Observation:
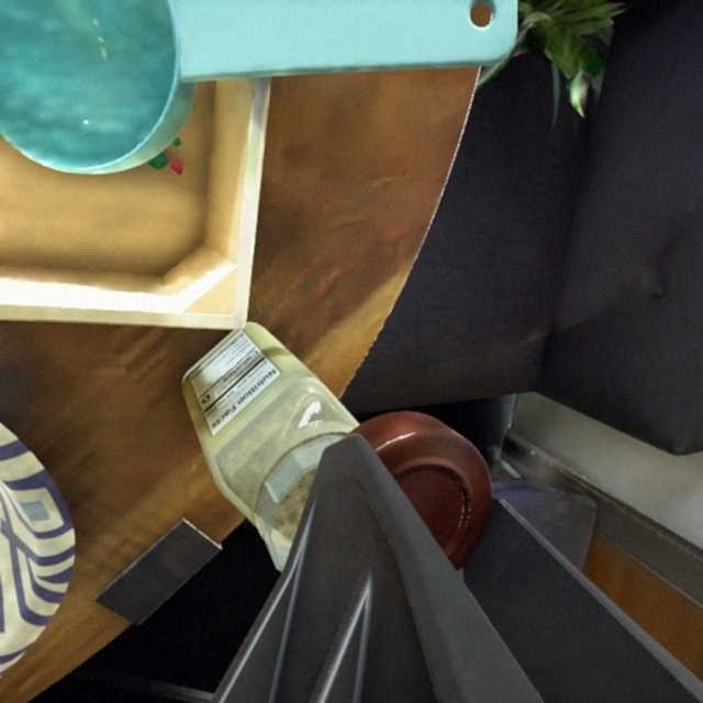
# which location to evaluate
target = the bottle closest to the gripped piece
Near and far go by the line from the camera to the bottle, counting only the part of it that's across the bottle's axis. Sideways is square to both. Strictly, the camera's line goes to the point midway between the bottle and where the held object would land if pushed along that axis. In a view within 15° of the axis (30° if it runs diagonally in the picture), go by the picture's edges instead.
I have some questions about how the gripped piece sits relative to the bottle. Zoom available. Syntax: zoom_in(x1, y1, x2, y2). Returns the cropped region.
zoom_in(160, 270, 560, 670)
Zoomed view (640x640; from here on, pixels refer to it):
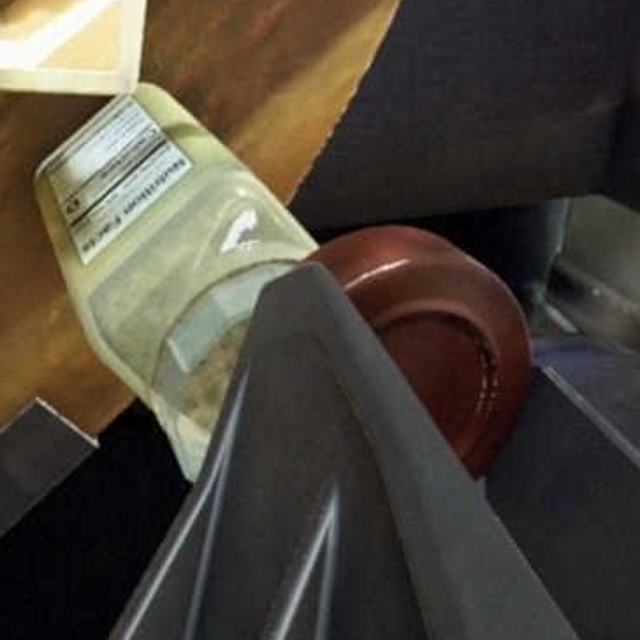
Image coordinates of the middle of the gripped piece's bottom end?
[368, 361]
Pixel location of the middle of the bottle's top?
[286, 398]
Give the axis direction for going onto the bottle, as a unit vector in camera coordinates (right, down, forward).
[-0.42, -0.29, 0.86]
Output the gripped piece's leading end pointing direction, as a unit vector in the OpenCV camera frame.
[-0.39, -0.24, 0.89]
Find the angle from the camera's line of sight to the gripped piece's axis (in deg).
41
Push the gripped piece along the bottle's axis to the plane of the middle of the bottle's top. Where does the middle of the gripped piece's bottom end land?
[348, 339]
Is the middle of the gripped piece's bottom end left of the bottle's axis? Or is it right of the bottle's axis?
Right
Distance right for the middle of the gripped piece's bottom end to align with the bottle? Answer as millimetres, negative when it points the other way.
-14
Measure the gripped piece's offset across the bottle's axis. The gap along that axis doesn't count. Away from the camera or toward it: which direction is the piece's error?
Toward the camera.
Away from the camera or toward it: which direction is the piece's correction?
Away from the camera.
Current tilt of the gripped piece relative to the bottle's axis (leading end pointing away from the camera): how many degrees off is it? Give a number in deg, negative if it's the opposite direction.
4
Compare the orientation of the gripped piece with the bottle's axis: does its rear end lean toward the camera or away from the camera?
Toward
